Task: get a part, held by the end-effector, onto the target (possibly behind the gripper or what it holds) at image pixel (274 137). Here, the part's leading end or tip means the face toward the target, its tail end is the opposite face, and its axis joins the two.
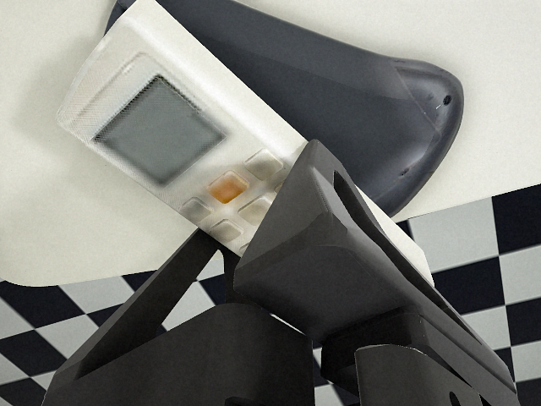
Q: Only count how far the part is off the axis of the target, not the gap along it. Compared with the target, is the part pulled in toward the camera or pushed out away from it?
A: Pushed out
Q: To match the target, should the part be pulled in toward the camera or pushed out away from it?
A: Pulled in
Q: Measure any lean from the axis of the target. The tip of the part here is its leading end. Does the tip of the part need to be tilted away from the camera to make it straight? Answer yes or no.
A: yes
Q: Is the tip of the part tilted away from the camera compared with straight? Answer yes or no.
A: no
